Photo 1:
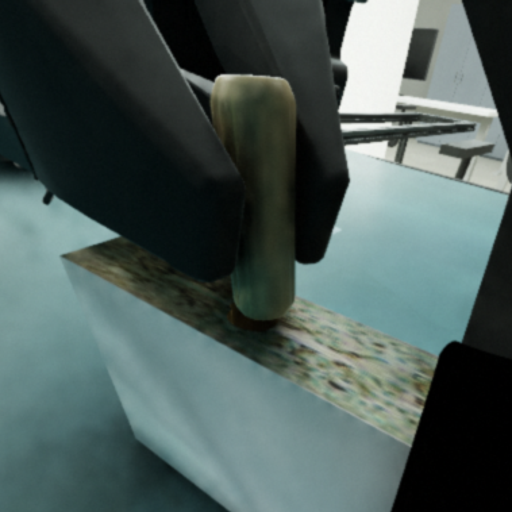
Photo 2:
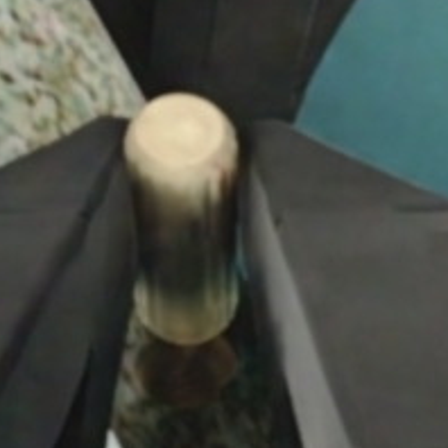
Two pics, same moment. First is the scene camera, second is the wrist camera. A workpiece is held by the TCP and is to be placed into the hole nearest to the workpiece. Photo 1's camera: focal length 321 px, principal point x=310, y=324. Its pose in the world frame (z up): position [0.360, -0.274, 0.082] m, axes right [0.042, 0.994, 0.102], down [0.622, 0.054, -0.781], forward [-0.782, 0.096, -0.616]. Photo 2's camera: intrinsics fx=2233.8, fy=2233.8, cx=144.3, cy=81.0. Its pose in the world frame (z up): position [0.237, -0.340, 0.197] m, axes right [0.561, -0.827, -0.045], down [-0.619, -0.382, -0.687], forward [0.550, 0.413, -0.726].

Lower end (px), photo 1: x=265, y=309
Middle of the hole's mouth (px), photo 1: x=254, y=313
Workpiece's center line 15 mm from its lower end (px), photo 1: x=259, y=190
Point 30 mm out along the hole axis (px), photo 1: x=252, y=37
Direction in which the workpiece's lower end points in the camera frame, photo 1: [-0.03, 0.83, 0.56]
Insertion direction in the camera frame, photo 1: [-0.10, 0.78, 0.62]
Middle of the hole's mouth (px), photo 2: x=187, y=364
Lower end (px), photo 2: x=186, y=312
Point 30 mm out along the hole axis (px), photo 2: x=173, y=106
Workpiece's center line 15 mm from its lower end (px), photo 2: x=182, y=204
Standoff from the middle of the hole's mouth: 3 mm
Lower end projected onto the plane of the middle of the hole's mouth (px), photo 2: x=187, y=333
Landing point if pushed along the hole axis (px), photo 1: x=265, y=325
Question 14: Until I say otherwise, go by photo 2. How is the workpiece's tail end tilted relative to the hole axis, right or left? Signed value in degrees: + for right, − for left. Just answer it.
1
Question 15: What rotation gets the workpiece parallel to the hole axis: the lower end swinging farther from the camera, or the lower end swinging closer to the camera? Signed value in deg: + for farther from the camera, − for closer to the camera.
-6
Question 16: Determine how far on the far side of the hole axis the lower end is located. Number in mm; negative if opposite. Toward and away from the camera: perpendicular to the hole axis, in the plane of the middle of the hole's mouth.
3
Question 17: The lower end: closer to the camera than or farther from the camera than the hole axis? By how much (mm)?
3 mm farther
